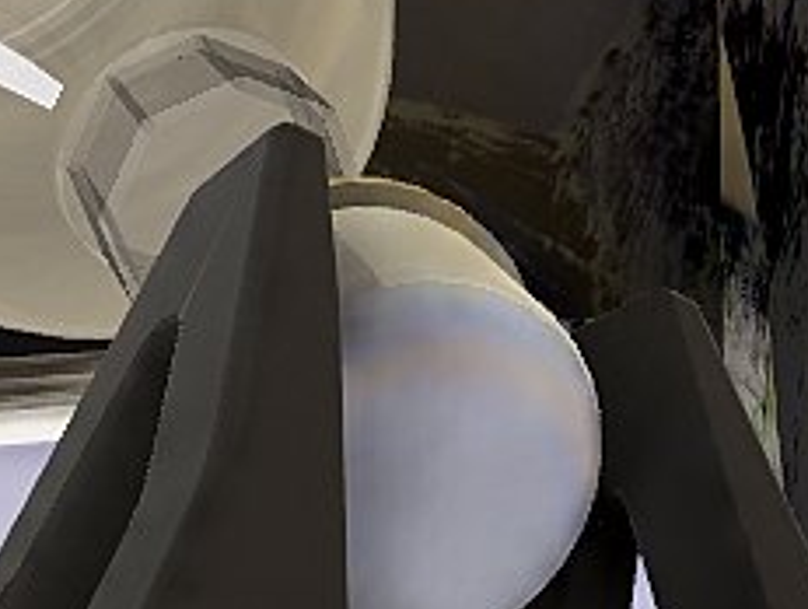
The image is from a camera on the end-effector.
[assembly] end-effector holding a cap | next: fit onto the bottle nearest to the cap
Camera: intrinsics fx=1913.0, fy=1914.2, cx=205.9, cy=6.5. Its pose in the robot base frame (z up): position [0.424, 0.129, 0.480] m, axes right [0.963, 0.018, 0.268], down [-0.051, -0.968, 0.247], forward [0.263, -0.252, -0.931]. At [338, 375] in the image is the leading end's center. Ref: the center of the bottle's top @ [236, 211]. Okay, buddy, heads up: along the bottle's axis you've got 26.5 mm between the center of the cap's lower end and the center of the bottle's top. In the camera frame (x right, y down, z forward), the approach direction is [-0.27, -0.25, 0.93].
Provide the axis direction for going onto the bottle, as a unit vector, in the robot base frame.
[0.00, 0.00, -1.00]
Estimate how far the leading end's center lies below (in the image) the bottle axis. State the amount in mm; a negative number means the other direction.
4.1
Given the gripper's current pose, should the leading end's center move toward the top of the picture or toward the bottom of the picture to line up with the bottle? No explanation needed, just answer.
up
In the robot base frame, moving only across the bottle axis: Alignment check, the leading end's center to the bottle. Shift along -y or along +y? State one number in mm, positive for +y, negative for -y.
4.1
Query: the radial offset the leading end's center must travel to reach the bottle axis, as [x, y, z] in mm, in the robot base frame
[-0.7, 4.1, 0.0]
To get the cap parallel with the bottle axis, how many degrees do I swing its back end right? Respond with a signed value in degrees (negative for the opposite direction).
3
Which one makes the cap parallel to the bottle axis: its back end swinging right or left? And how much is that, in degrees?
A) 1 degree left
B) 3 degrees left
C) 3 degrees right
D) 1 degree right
C
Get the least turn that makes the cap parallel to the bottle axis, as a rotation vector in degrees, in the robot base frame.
[3, 3, 0]
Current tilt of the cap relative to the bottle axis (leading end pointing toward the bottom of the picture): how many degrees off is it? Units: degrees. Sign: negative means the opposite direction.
3
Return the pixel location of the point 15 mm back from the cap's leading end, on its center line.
[399, 457]
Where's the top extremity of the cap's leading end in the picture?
[339, 176]
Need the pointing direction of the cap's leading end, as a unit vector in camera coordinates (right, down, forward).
[-0.22, -0.21, 0.95]
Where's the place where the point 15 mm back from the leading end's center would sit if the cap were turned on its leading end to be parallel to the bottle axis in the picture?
[408, 465]
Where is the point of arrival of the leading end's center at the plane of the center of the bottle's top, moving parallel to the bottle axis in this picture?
[242, 252]
